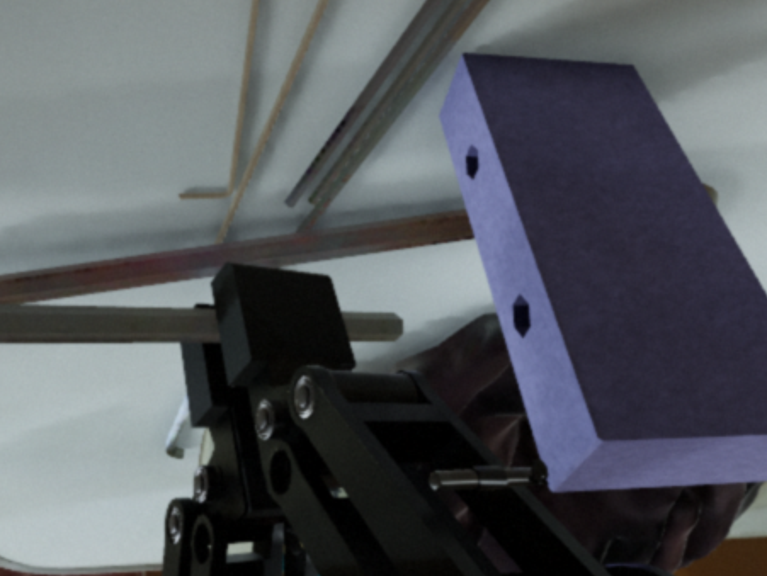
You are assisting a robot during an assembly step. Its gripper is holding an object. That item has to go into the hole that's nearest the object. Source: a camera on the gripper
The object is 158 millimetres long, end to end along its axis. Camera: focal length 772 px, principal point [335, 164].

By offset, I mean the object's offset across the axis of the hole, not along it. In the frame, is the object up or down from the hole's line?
It's down from the line in the frame.
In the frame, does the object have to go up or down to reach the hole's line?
It has to go up in the frame.
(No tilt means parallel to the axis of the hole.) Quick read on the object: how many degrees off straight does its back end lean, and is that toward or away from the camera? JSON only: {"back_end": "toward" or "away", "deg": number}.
{"back_end": "toward", "deg": 24}
